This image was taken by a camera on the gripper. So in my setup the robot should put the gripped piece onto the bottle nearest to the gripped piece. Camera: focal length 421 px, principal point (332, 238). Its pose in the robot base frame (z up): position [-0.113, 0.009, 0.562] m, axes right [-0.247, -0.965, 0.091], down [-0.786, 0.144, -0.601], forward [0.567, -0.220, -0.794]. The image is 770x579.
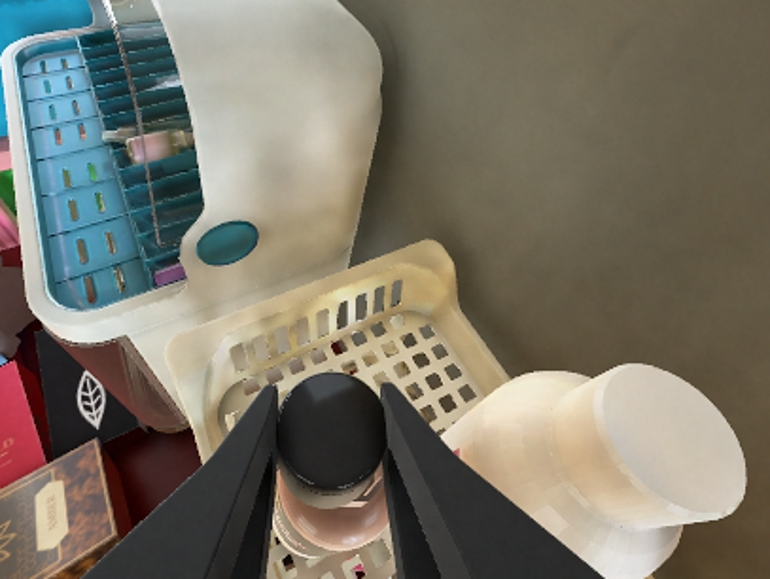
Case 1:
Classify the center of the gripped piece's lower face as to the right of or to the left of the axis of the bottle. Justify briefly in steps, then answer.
Leading end at (327, 449), bottle at (352, 458)
Gap along the axis ≈ 8.6 mm
Pushed straight on, it lands at (324, 456)
Its miss has a component of 27.6 px to the left
Scale that way ≈ 3.55 px/mm
Offset = 27.6 / 3.55 = 7.8 mm
=> Left

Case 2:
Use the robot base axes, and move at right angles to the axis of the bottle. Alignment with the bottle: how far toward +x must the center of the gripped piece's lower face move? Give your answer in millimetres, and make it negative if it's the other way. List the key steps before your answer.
Move to the right ≈ 7.8 mm, along [-0.25, -0.97, 0.00]
Move toward the bottom of the picture ≈ 0.6 mm, along [-0.97, 0.25, 0.00]
x: 7.8 × -0.25 + 0.6 × -0.97 = -2.5 mm
=> -2.5

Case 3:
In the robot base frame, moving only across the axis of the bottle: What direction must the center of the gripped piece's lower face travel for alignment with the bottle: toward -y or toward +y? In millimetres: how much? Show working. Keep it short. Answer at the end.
Move to the right ≈ 7.8 mm, along [-0.25, -0.97, 0.00]
Move toward the bottom of the picture ≈ 0.6 mm, along [-0.97, 0.25, 0.00]
y: 7.8 × -0.97 + 0.6 × 0.25 = -7.4 mm
=> -y, 7.4 mm

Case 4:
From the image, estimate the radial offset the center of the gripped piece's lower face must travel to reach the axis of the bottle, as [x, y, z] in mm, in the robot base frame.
[-2.5, -7.4, 0.0]

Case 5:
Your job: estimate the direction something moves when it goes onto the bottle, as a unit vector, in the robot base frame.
[0.00, 0.00, -1.00]

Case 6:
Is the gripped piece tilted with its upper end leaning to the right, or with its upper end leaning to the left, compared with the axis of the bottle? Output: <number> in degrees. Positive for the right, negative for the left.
-4

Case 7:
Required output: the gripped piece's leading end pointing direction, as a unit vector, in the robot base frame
[-0.09, -0.05, -0.99]

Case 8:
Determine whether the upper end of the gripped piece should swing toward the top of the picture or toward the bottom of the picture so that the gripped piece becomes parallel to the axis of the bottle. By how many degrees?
Down, 4°

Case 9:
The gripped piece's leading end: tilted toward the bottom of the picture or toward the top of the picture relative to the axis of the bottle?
Down

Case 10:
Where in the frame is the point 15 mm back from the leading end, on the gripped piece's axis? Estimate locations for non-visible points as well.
(328, 432)

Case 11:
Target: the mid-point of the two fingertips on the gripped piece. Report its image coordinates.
(329, 402)

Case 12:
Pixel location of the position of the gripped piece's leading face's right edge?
(377, 449)

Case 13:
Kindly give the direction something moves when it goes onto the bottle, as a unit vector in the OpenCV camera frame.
[-0.09, 0.60, 0.79]

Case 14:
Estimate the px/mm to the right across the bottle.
3.5

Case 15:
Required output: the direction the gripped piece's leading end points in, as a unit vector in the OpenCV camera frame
[-0.02, 0.66, 0.75]

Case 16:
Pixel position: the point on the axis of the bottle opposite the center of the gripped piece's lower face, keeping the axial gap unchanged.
(356, 452)
